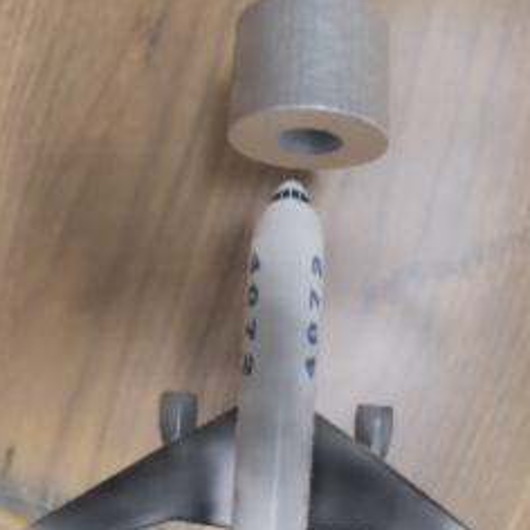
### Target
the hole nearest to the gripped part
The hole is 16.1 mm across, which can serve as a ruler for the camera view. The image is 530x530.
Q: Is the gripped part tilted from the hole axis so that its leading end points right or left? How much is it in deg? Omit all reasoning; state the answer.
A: 1 degree right
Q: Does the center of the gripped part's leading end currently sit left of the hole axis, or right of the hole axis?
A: Left
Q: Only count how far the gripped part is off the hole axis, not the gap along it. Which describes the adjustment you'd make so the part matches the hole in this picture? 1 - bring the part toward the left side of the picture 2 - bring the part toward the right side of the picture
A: 2
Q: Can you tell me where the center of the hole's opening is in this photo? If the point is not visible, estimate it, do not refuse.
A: x=308, y=142
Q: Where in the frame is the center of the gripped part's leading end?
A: x=292, y=180
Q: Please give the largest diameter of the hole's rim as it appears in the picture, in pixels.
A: 70
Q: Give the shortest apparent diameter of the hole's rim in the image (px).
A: 26
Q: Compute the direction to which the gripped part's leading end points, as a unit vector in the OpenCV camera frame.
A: [0.07, -1.00, -0.01]
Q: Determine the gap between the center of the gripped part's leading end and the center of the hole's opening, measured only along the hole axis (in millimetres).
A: 10.0
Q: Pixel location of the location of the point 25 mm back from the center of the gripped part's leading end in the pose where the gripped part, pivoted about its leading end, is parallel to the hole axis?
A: x=286, y=287
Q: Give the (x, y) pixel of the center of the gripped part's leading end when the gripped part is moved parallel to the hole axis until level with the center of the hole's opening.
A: x=294, y=140
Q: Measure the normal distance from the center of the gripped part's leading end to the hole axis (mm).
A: 3.3
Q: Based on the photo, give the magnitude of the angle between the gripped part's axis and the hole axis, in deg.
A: 1
